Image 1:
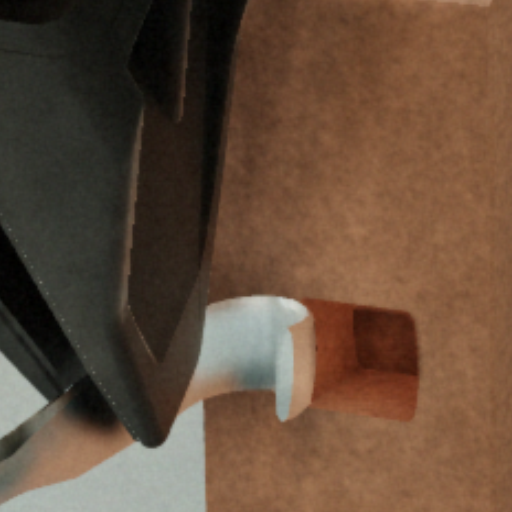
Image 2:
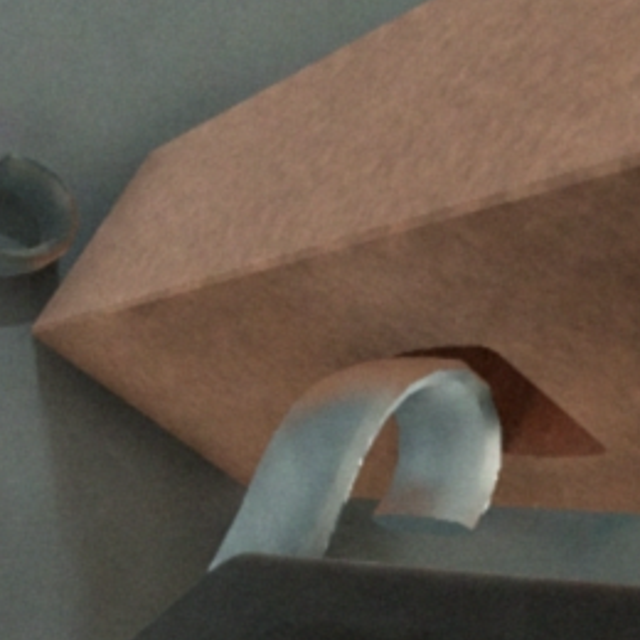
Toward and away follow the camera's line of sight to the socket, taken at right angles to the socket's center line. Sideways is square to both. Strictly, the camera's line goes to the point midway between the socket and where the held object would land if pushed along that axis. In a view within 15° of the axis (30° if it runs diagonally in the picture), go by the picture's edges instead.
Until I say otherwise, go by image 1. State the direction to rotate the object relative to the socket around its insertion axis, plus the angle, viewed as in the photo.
counterclockwise, 3°
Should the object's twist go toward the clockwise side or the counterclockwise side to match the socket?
counterclockwise
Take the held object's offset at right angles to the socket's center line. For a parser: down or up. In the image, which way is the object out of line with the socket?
up
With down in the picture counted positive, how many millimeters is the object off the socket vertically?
-6 mm
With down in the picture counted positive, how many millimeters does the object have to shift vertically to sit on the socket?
6 mm
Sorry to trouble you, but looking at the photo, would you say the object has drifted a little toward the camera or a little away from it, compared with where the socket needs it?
away
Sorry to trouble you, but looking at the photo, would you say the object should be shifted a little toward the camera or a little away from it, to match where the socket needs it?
toward
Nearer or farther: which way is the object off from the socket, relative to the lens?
Farther
